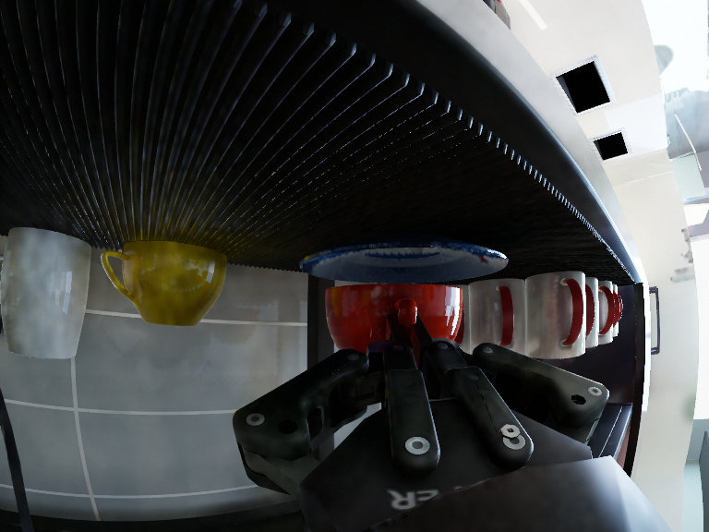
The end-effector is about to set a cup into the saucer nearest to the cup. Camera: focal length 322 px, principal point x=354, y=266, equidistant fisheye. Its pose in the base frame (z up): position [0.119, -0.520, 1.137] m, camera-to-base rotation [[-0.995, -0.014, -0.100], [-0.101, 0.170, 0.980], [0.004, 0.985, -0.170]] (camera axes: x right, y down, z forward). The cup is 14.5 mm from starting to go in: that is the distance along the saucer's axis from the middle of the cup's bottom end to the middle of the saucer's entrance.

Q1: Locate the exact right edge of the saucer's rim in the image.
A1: x=494, y=266
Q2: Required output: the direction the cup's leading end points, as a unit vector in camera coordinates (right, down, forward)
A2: [0.01, -0.99, 0.17]
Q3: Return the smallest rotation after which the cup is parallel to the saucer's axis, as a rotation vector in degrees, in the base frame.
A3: [0, -1, 0]
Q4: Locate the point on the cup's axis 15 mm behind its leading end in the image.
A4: x=393, y=312
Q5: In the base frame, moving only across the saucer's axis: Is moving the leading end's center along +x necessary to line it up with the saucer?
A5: no
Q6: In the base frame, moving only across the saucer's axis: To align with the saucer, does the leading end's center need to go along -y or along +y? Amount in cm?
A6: Hard to tell from this view: probably between 1.10 cm -y and 0.00 cm. A closer look or another angle would help.
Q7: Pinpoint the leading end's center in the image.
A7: x=394, y=290
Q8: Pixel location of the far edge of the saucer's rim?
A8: x=400, y=281
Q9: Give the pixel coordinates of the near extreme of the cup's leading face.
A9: x=392, y=282
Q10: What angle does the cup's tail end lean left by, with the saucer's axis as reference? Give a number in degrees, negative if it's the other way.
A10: 1
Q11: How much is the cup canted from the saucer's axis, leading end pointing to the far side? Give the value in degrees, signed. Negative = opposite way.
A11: 0
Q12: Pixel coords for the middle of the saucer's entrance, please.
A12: x=401, y=269
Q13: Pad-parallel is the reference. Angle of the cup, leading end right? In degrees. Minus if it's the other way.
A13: 1
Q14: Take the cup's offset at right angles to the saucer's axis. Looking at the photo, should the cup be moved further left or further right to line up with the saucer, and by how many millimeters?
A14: Further right, 5.5 mm
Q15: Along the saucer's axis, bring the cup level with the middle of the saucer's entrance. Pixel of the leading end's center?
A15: x=393, y=269
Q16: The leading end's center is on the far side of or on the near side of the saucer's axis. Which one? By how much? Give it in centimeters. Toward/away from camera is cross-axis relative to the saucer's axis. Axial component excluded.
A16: Can't tell exactly from this view: probably between 0.40 cm to the near side and 1.50 cm to the far side. I'd look again from closer, or from another side.
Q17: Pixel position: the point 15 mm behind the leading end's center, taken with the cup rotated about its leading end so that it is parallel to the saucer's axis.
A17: x=394, y=312
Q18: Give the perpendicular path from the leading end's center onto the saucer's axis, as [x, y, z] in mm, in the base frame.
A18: [-5.0, -2.4, 0.0]
